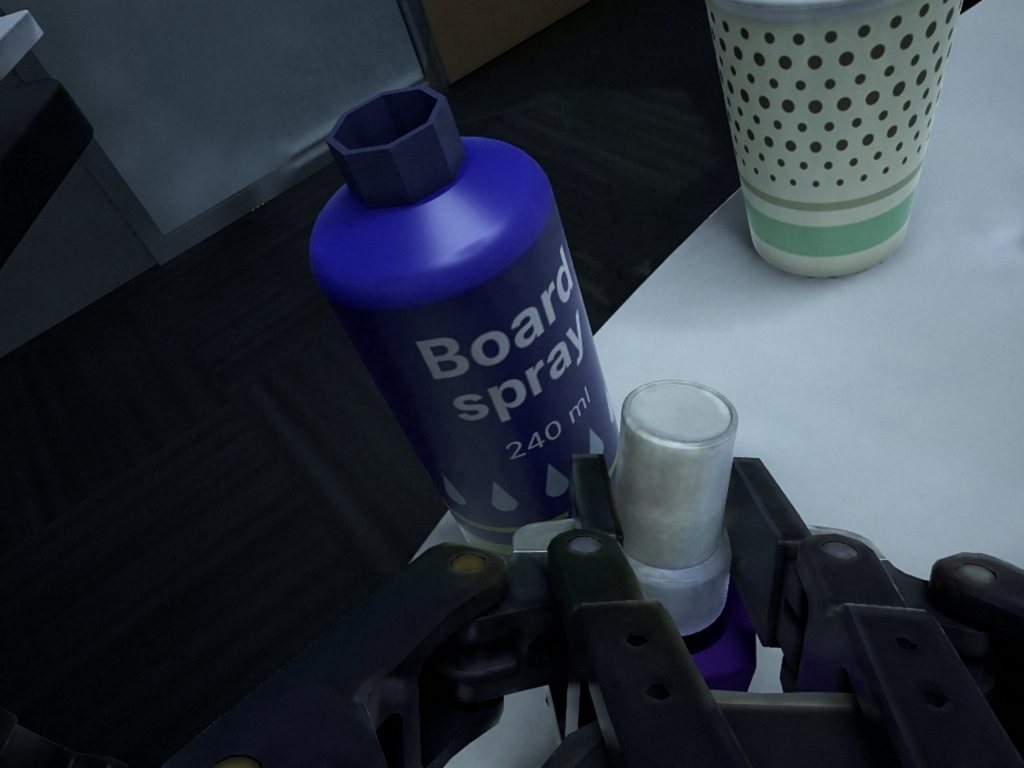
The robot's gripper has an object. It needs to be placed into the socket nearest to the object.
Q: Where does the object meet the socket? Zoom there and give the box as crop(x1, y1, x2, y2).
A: crop(460, 358, 870, 768)
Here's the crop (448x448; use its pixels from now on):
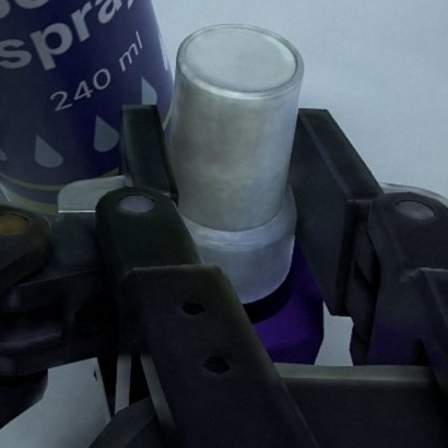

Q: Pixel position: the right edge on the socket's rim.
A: (295, 283)

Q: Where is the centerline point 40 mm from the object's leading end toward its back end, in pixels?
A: (237, 89)

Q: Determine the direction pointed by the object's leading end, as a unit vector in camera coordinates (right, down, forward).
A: [0.01, 0.83, 0.56]

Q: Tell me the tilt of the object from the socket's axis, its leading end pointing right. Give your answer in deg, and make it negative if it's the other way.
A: 4

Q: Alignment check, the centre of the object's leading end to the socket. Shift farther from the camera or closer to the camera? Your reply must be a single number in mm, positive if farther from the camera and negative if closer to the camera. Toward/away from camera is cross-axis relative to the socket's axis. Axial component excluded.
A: -1.4

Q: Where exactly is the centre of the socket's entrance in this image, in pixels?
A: (218, 261)

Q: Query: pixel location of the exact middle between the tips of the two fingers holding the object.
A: (218, 150)

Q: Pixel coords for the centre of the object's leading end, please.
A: (216, 247)

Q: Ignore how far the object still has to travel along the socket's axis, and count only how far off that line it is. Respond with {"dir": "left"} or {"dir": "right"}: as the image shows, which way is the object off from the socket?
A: {"dir": "left"}

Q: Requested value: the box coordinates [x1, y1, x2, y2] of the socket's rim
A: [142, 205, 295, 325]

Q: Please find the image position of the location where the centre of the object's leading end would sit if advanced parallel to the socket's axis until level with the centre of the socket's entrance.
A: (214, 254)

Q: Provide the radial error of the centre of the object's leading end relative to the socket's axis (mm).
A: 1.7 mm
